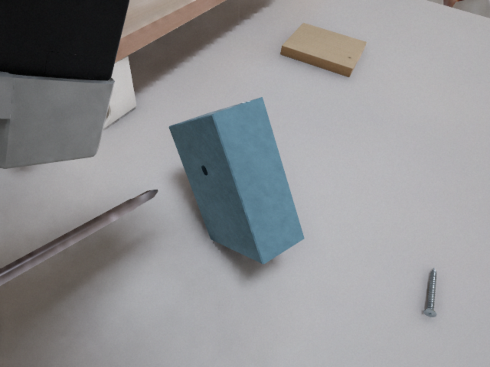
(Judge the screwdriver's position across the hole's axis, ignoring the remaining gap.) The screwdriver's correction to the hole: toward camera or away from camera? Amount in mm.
Away from camera, 6 mm.
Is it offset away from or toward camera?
Toward
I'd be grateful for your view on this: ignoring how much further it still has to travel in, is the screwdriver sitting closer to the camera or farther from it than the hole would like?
closer
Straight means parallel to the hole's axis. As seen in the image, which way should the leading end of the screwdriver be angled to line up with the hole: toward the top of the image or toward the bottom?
bottom
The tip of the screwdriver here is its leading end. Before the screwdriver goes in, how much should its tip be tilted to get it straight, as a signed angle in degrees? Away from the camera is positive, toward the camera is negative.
-15°
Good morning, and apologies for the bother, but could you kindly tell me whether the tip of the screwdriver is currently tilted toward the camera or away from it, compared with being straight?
Away
